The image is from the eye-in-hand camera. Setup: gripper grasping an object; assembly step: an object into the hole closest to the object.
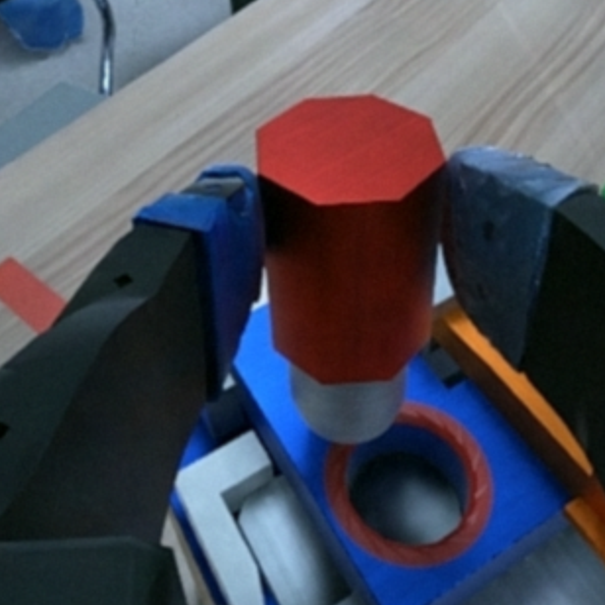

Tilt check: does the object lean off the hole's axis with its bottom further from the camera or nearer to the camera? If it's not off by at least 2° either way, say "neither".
nearer
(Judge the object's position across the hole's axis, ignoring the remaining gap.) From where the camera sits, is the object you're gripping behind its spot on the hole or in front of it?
Behind
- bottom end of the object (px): [347, 399]
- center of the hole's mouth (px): [407, 477]
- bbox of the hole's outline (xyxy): [342, 416, 473, 545]
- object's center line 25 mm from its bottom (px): [347, 314]
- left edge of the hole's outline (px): [341, 469]
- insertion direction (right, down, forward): [0.07, 0.75, 0.66]
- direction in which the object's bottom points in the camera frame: [0.06, 0.81, 0.58]
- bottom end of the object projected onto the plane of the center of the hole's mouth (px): [347, 423]
